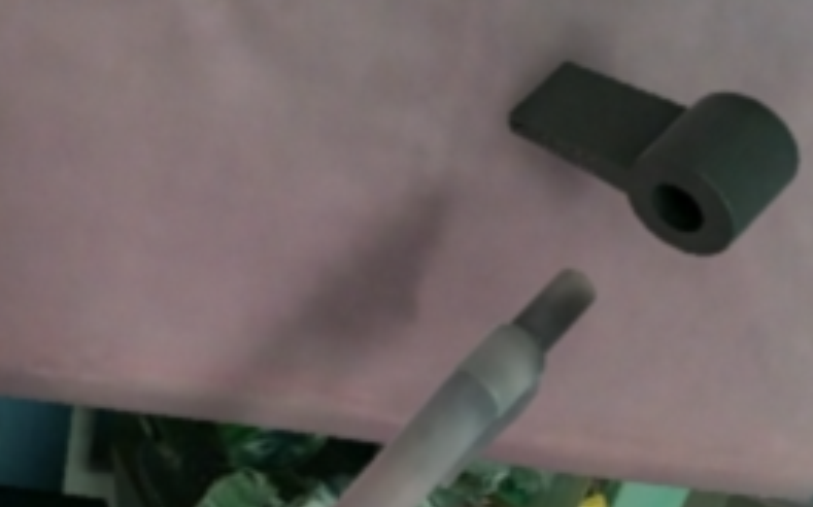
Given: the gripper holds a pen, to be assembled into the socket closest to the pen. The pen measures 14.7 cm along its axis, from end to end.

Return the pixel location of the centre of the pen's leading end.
[579, 282]
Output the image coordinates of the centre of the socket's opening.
[676, 208]
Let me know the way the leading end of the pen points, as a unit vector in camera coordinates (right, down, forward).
[0.67, -0.70, 0.24]
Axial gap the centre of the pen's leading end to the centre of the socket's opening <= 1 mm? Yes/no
no
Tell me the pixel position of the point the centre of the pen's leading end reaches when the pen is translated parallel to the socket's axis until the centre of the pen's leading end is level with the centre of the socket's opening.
[670, 191]
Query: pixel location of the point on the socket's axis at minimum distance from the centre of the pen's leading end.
[587, 299]
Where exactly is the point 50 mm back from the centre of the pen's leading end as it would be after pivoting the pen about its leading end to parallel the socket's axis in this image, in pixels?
[428, 434]
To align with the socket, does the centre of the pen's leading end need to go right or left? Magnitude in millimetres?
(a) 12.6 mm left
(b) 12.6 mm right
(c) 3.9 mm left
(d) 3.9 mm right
d
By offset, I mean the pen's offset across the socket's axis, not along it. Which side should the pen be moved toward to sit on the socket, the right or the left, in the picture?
right
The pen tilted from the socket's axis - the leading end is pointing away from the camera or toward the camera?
away
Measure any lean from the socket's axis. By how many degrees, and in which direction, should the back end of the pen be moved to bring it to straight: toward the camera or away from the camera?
4°, away from the camera
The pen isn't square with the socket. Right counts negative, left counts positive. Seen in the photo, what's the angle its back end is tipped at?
-3°
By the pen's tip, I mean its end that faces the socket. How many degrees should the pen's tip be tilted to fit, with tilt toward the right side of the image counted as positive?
3°
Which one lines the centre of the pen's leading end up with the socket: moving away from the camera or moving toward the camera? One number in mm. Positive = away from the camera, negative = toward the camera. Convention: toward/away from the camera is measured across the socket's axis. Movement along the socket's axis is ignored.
3.5
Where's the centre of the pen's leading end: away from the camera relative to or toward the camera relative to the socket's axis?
toward
